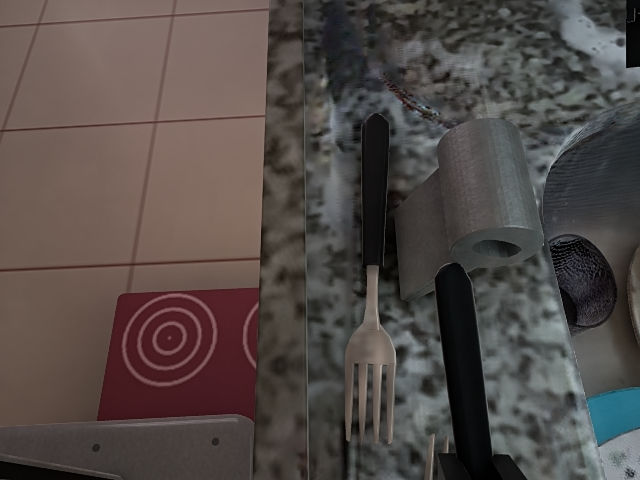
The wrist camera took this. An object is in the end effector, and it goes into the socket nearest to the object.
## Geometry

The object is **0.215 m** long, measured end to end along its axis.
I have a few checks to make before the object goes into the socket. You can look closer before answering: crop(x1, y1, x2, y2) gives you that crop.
crop(330, 200, 540, 410)
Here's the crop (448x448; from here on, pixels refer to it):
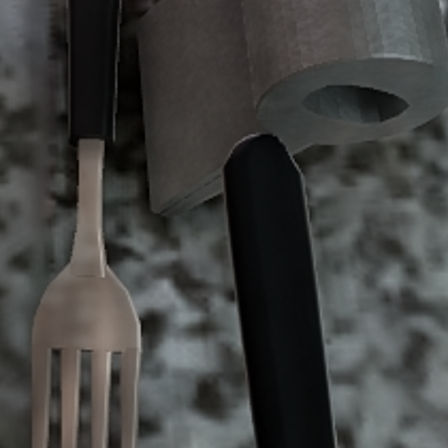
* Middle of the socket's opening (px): (355, 104)
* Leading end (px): (258, 143)
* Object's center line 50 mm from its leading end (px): (292, 414)
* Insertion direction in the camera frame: [0.00, -0.88, 0.47]
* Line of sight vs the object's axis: 66°
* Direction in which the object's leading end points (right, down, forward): [0.00, -0.88, 0.47]
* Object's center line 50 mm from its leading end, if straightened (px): (293, 414)
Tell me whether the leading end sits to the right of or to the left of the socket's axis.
Left
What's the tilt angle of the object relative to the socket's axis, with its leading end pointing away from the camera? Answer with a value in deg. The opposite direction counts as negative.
0
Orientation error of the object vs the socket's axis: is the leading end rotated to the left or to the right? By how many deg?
0°
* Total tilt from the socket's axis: 0°
